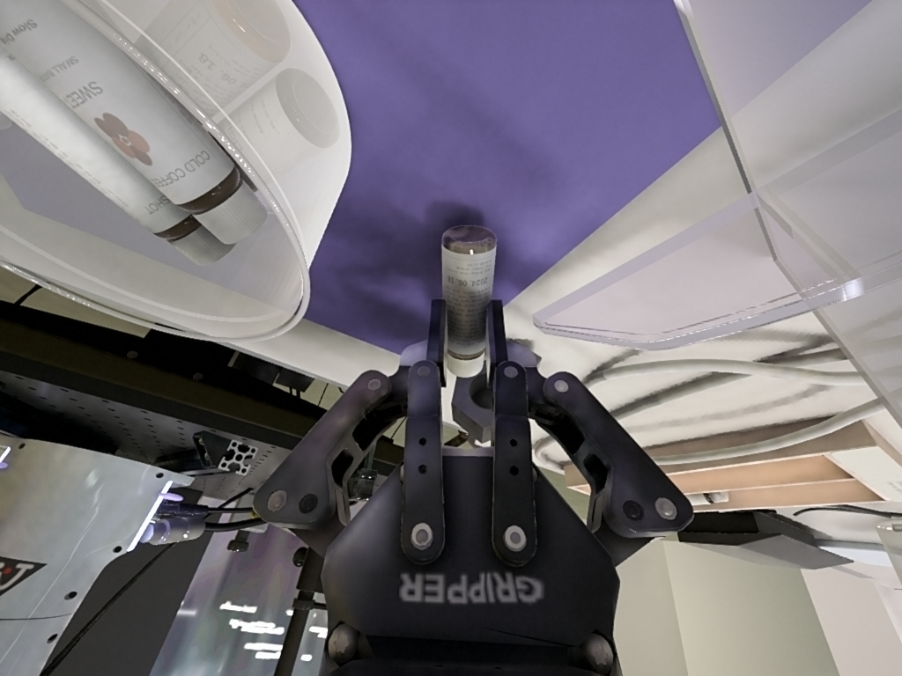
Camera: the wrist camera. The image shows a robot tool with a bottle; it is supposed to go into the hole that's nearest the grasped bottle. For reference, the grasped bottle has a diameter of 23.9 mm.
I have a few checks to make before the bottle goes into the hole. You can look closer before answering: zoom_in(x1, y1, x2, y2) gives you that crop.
zoom_in(370, 220, 630, 480)
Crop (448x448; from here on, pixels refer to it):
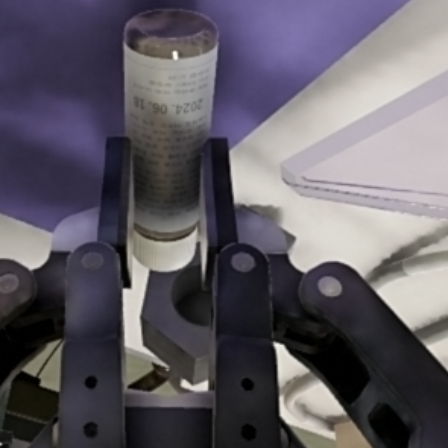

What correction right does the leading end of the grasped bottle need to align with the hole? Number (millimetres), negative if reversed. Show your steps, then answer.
Leading end at (163, 250), hole at (204, 294)
Gap along the axis ≈ 26.4 mm
Pushed straight in, it lands at (163, 285)
Its miss has a component of 41.0 px left
Scale that way ≈ 2.72 px/mm
Offset = 41.0 / 2.72 = 15.1 mm
So: 15.1

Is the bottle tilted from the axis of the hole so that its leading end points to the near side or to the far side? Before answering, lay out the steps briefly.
If it were straight, the bottle would be seen about 30° from end-on
It's seen about 46° from end-on
Its back end leans 46 - 30 = 16° to the far side, so its leading end points to the near side
So: Near side

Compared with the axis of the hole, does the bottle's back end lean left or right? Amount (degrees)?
Right, 1°

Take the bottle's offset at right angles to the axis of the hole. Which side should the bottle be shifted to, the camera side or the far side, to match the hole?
The camera side, 2.6 mm.

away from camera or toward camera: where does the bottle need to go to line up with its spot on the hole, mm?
toward camera, 2.6 mm
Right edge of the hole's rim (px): (238, 296)
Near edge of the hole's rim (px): (203, 326)
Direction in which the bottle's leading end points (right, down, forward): [0.00, 0.78, 0.63]
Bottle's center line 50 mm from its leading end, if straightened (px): (161, 155)
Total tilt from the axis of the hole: 17°
